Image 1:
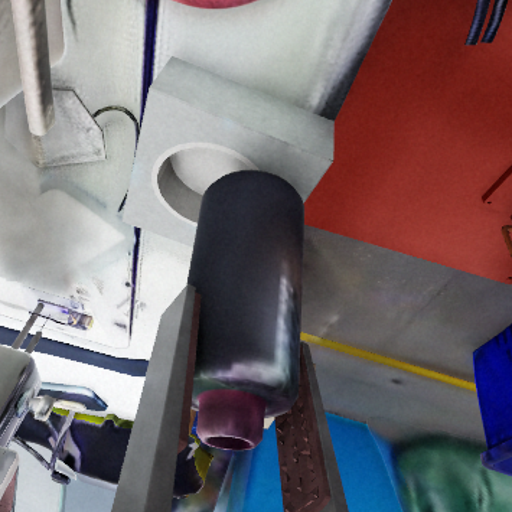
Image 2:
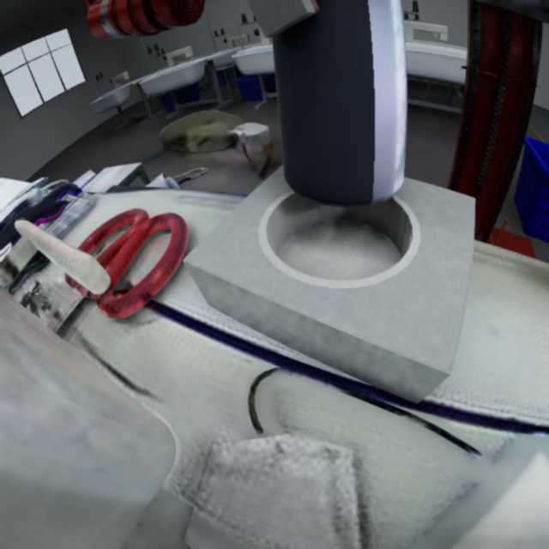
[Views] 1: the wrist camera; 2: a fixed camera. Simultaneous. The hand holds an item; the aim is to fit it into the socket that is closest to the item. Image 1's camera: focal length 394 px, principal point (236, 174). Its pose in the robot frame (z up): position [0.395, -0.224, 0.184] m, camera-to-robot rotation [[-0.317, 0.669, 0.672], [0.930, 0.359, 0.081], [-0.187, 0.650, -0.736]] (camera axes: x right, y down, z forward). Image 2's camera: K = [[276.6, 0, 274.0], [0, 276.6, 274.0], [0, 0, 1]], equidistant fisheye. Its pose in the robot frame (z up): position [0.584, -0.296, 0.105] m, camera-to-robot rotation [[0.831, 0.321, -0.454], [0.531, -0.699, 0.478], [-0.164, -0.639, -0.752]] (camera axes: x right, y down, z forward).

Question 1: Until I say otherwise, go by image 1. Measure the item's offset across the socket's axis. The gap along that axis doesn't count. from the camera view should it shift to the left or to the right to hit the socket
to the left
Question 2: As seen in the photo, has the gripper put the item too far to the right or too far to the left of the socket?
It has put it too far to the right.
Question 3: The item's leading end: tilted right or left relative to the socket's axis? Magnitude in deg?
Left, 5.1 deg
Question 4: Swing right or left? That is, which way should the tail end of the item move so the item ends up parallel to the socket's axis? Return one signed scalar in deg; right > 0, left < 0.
-5.1
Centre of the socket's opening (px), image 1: (209, 191)
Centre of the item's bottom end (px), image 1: (252, 205)
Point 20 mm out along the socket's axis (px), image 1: (200, 218)
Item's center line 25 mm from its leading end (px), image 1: (249, 242)
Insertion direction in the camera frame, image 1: [0.19, -0.65, 0.74]
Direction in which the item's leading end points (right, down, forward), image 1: [0.10, -0.67, 0.74]
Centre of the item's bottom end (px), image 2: (343, 179)
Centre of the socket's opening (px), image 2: (339, 221)
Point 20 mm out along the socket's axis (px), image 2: (338, 179)
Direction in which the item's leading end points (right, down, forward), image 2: [0.13, 0.70, 0.70]
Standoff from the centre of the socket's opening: 0.0053 m
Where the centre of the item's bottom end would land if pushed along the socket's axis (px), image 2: (344, 188)
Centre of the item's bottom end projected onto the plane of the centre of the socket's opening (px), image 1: (254, 198)
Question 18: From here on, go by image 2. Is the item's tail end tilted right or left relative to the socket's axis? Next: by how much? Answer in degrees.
Right, 1.1 deg
